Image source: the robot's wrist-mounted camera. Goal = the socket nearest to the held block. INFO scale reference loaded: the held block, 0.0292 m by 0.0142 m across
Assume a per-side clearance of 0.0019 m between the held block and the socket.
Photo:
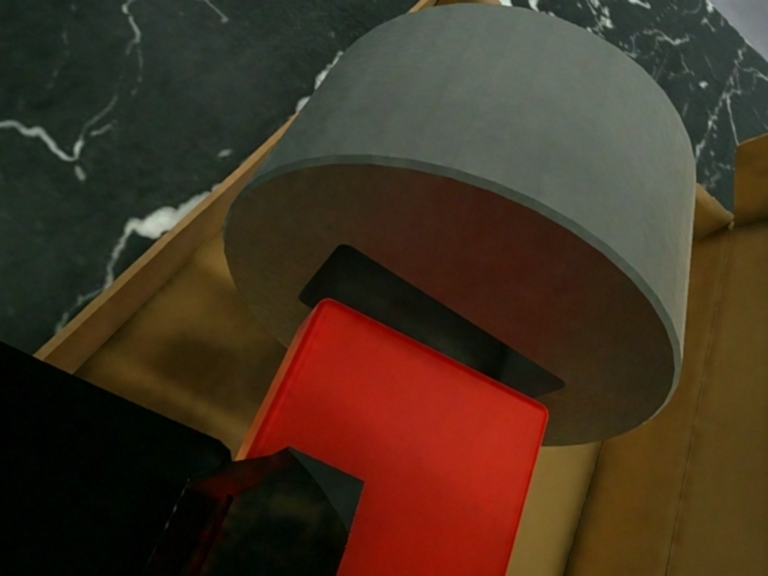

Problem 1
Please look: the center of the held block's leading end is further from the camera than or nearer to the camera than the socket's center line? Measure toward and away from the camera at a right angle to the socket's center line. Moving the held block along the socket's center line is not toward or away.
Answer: nearer
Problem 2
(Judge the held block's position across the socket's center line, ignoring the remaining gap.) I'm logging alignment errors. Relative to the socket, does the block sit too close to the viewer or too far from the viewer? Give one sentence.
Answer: It sits too close to the viewer.
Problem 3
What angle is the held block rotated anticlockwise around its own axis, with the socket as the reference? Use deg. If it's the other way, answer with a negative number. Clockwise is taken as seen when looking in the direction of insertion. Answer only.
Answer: 3.7
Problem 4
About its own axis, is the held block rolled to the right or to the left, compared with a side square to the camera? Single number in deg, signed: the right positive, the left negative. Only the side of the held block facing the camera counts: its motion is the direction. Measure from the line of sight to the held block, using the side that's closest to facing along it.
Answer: 17.1
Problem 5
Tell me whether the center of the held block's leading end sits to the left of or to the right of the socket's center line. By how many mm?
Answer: 0.5 mm right
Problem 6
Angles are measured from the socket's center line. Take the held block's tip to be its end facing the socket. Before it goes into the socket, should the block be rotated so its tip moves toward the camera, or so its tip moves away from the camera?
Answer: It should be rotated so its tip moves away from the camera.
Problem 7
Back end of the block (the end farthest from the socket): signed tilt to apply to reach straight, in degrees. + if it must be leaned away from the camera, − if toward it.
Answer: -9.9°
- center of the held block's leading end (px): x=420, y=361
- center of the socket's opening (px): x=424, y=339
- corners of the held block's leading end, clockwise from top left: x=325, y=291, x=555, y=407, x=493, y=415, x=301, y=321
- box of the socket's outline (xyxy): [295, 240, 571, 413]
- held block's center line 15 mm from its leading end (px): x=374, y=484
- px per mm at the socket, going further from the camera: 3.7
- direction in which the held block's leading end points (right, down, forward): [0.37, -0.85, 0.38]
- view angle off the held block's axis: 73.3 degrees
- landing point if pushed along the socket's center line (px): x=432, y=331
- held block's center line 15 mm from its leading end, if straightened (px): x=375, y=480
